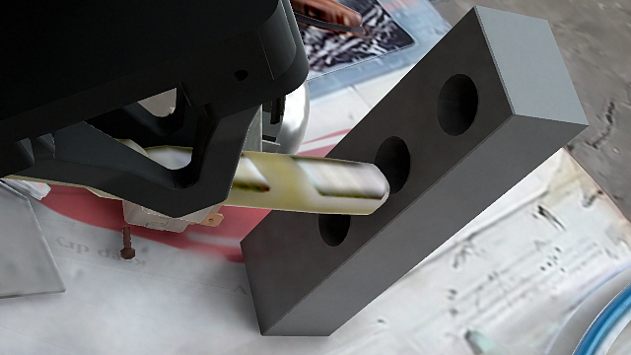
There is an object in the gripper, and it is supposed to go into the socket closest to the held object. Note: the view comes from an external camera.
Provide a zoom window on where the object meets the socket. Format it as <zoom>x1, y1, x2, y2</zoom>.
<zoom>170, 30, 470, 330</zoom>
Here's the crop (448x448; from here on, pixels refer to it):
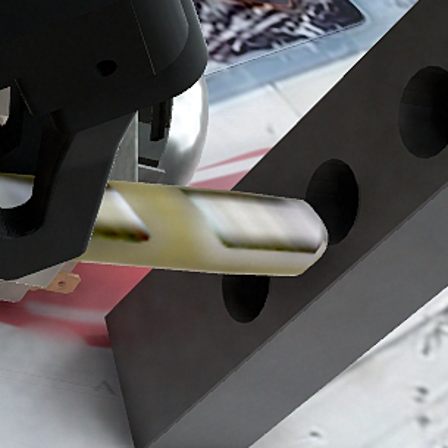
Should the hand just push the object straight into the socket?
Not yet. Shift the object 6.9 mm up in the image and 6.1 mm away from the camera. Then guide it straight in.
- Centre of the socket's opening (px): x=331, y=202
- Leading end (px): x=318, y=239
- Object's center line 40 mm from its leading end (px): x=124, y=223
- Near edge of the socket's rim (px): x=358, y=204
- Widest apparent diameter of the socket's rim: 87 px
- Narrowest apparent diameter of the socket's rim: 53 px
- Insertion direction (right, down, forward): [0.83, 0.08, 0.56]
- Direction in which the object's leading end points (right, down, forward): [0.84, 0.07, 0.54]
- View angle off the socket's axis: 53 deg
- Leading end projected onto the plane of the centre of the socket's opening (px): x=347, y=242
